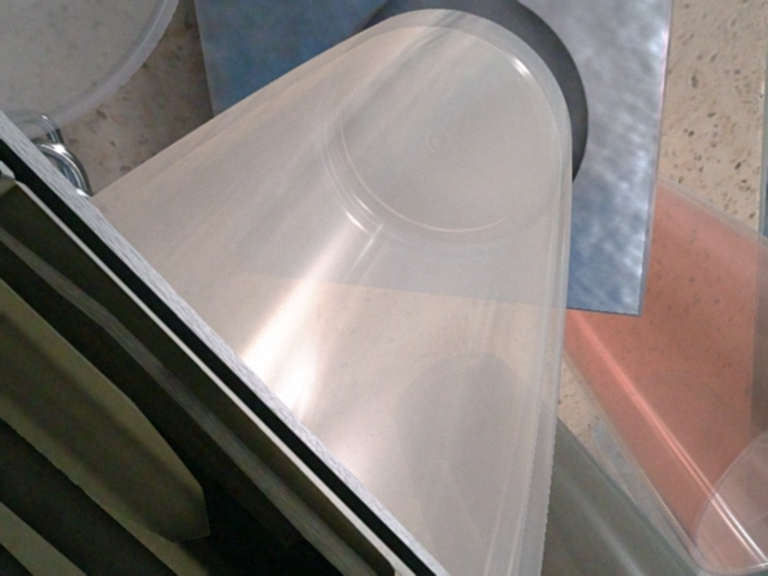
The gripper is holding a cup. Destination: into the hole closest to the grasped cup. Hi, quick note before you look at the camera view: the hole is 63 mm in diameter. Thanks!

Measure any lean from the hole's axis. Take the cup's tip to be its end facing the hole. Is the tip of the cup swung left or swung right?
It's swung left.
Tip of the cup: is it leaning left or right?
Left.
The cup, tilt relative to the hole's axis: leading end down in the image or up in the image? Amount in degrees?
up, 6 deg
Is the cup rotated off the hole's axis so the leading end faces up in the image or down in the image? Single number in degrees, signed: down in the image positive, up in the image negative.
-6
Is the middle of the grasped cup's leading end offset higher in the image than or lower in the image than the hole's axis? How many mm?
lower, 1.4 mm
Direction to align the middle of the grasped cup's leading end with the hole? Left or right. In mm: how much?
right, 0.6 mm
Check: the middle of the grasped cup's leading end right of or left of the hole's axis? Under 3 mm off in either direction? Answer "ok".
ok
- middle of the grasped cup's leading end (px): (444, 134)
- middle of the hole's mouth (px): (451, 123)
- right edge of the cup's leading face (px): (571, 147)
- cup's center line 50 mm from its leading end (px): (376, 247)
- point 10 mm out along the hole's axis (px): (439, 136)
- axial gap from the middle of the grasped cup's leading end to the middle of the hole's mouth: 4.2 mm
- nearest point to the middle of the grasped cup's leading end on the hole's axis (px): (446, 129)
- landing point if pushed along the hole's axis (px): (449, 129)
